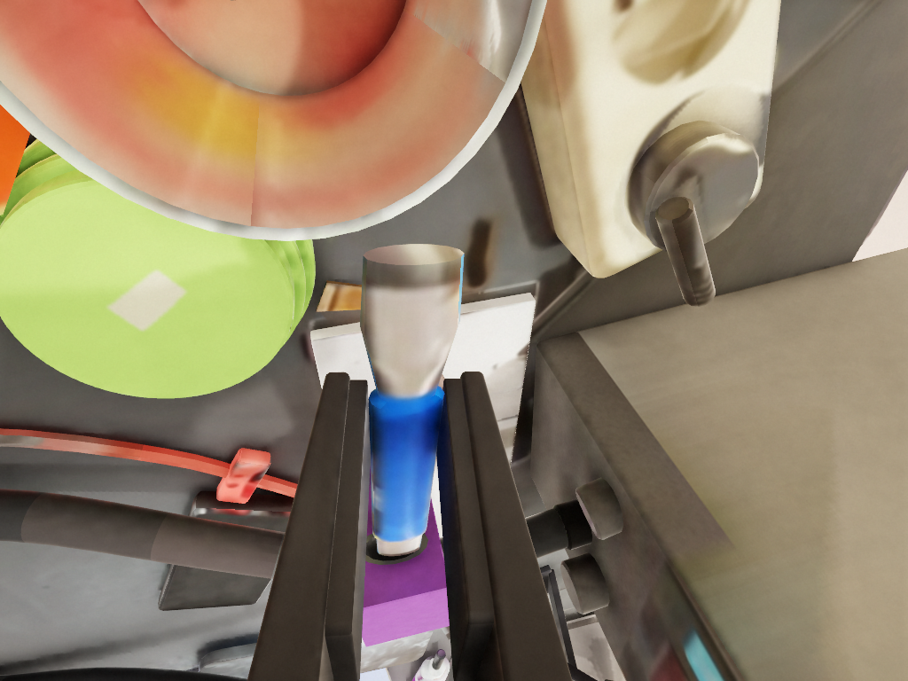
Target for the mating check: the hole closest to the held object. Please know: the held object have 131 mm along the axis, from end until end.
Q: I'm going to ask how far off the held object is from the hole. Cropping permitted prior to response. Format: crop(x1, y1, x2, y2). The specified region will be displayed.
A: crop(280, 410, 510, 640)
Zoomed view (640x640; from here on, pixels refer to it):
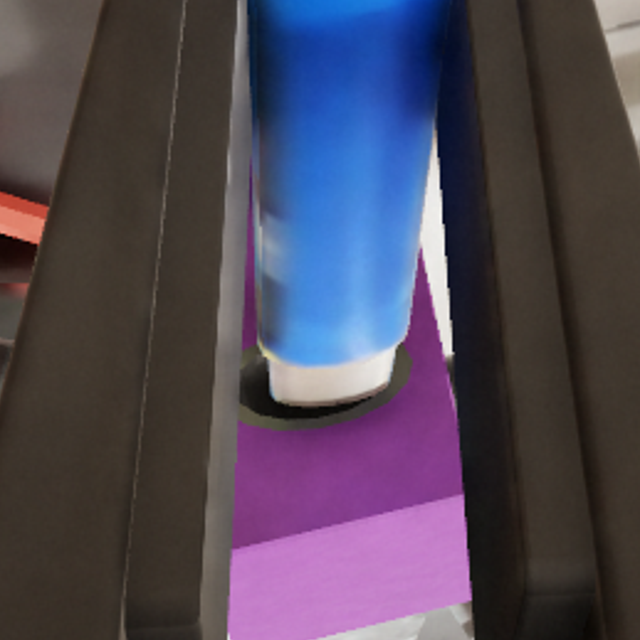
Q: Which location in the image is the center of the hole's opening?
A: [313, 376]
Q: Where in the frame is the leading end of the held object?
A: [330, 386]
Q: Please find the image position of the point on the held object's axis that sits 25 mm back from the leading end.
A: [334, 322]
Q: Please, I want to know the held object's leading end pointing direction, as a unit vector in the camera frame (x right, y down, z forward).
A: [-0.10, 0.60, 0.79]
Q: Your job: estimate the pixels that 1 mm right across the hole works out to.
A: 8.5
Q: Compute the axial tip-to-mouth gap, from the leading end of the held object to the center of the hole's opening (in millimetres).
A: 2.3 mm
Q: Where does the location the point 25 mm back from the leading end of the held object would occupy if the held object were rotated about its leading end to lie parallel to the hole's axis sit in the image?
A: [305, 274]
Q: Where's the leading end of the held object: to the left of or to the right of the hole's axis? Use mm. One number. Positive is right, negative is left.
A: +1.7
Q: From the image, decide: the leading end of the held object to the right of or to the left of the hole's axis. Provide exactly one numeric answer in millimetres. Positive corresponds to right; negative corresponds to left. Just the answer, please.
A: +1.7
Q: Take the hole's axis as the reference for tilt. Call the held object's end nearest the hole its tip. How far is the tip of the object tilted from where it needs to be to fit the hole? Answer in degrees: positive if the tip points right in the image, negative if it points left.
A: -4°
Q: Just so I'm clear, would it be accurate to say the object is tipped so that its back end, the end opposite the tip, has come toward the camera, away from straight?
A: Yes
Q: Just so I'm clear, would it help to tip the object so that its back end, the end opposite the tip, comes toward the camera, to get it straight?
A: No
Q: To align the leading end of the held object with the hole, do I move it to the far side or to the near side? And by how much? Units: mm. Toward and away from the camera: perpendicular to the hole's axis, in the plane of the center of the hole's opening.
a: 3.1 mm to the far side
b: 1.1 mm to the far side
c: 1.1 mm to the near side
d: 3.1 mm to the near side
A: a
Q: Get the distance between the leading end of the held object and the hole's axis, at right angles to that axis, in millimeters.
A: 3.5 mm
